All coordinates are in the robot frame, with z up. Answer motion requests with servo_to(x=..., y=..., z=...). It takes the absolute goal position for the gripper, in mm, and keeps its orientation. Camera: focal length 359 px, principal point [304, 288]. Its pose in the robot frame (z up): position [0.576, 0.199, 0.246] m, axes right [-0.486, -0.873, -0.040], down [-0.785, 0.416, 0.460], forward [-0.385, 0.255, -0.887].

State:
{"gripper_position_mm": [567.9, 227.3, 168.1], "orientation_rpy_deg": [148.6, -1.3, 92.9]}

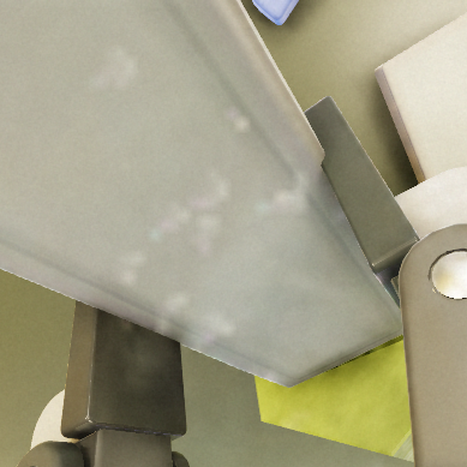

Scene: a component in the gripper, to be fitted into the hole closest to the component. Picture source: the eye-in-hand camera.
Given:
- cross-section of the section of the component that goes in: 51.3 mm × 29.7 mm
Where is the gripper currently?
[567.9, 227.3, 168.1]
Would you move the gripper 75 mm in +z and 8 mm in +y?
servo_to(x=567.9, y=235.3, z=243.1)
